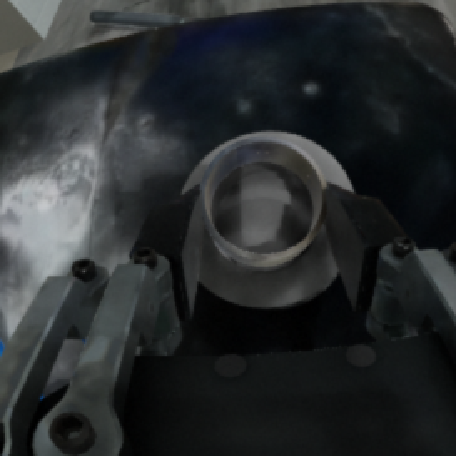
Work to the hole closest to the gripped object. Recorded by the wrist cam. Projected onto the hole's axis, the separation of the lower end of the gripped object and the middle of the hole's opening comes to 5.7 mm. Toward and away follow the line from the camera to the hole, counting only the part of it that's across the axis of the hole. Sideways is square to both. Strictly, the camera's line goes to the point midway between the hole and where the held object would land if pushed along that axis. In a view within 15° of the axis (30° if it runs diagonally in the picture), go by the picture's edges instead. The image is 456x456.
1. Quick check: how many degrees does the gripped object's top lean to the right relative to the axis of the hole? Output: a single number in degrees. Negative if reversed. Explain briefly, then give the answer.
Bottom at [262, 210]
10 mm back along its center line: [263, 202]
If it were straight, that would be at [258, 202]
The difference has a component of 4.0 px to the right
At about 2.79 px/mm, that's 4.0 / 2.79 = 1.4 mm
Its top leans asin(1.4 / 10) = 8° that way, so its bottom points to the left
Answer: 8

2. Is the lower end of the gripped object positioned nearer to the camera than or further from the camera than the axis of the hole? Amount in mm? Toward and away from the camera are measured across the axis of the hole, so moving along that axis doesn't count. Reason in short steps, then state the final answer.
Bottom at [262, 210], hole at [263, 213]
Gap along the axis ≈ 5.7 mm
Pushed straight in, it lands at [264, 214]
Its miss has a component of 0.8 px nearer to the camera
Scale that way ≈ 2.39 px/mm
Offset = 0.8 / 2.39 = 0.3 mm
Answer: nearer, 0.3 mm

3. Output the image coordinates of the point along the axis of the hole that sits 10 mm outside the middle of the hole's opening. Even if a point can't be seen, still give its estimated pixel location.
[259, 206]
